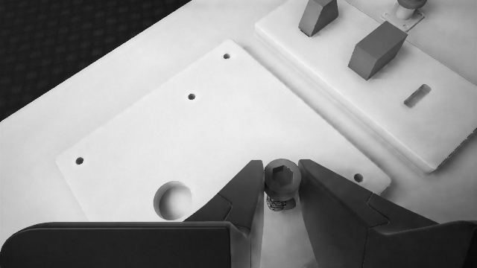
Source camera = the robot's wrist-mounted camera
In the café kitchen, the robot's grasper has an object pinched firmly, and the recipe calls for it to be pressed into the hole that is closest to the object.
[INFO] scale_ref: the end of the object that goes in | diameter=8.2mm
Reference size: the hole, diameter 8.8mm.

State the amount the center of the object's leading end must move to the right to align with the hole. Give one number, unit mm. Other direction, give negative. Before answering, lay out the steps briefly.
Leading end at (276, 201), hole at (287, 198)
Gap along the axis ≈ 2.0 mm
Pushed straight in, it lands at (276, 202)
Its miss has a component of 11.3 px to the left
Scale that way ≈ 2.4 px/mm
Offset = 11.3 / 2.4 = 4.7 mm
So: 4.7
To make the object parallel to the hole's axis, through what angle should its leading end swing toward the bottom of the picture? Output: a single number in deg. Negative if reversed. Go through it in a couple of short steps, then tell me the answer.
Leading end at (276, 201)
20 mm back along its center line: (280, 183)
If it were straight, that would be at (277, 188)
The difference has a component of 4.6 px toward the top of the picture
At about 2.75 px/mm, that's 4.6 / 2.75 = 1.7 mm
Its upper end leans asin(1.7 / 20) = 5° that way, so its leading end points toward the bottom of the picture
So: -5
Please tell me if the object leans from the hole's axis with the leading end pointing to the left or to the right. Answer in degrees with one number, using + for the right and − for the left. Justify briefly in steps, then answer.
Leading end at (276, 201)
20 mm back along its center line: (280, 183)
If it were straight, that would be at (277, 188)
The difference has a component of 3.1 px to the right
At about 2.83 px/mm, that's 3.1 / 2.83 = 1.1 mm
Its upper end leans asin(1.1 / 20) = 3° that way, so its leading end points to the left
So: -3
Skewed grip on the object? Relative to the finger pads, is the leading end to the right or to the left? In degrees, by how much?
0 degrees
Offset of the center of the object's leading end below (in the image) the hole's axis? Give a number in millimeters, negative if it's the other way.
1.4
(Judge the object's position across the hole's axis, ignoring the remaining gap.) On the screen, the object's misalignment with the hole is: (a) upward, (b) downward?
(b) downward
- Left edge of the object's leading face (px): (266, 201)
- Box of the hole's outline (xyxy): [276, 188, 297, 209]
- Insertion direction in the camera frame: [0.09, 0.43, 0.90]
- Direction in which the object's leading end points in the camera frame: [0.03, 0.51, 0.86]
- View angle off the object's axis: 18 degrees
